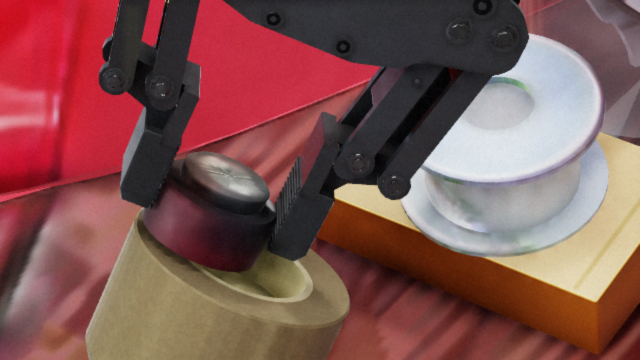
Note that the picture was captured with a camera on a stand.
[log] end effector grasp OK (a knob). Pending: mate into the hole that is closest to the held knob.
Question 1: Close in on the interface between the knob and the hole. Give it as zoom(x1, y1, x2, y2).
zoom(30, 20, 370, 360)
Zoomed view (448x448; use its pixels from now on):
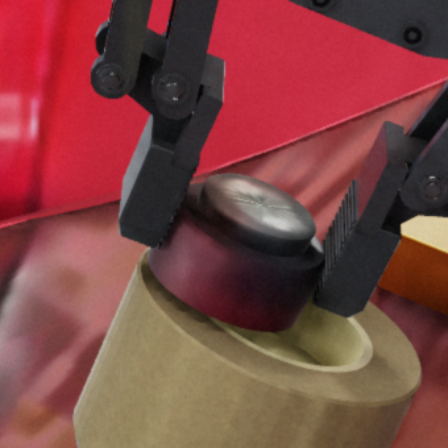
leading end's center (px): [223, 286]
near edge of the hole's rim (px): [267, 350]
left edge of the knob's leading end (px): [148, 251]
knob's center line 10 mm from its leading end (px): [245, 238]
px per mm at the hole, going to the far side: 2.3
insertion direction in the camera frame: [-0.39, 0.85, 0.36]
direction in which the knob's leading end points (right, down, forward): [-0.41, 0.84, 0.36]
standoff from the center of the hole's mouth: 2 mm
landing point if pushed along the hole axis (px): [219, 295]
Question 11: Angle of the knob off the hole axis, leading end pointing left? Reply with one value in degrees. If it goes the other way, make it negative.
1
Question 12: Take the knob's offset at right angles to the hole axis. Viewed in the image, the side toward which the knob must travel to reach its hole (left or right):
Right
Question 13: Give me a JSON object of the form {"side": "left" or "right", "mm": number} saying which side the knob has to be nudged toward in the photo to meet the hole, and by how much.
{"side": "right", "mm": 12}
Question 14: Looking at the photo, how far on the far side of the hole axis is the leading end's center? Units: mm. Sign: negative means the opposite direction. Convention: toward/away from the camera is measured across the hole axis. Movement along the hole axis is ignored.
-3
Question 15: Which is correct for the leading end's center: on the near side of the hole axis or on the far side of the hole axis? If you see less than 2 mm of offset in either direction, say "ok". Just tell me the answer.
near side
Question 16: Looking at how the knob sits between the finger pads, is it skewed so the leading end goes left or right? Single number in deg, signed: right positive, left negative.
0
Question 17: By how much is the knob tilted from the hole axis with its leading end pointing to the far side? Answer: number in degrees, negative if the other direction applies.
0
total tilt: 1°
